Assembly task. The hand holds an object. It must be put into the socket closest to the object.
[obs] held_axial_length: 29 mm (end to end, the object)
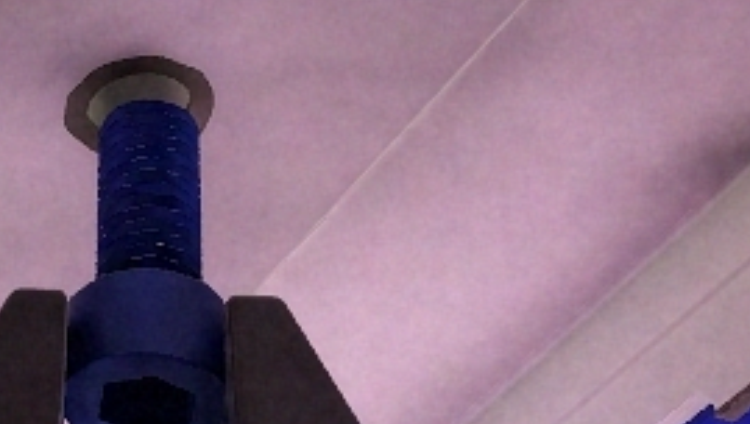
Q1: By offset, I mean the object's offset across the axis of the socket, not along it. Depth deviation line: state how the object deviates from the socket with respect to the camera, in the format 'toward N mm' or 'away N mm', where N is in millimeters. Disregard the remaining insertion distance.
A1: toward 1.7 mm
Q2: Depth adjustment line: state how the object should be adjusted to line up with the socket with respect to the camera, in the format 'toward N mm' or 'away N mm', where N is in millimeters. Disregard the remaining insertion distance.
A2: away 1.7 mm
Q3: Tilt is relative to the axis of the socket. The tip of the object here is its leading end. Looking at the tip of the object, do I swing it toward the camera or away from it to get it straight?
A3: Toward
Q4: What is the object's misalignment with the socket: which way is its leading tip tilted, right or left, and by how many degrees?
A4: Right, 8.5 degrees
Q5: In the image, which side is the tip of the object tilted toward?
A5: Right
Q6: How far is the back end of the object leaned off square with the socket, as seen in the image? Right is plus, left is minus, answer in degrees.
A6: -8.5°
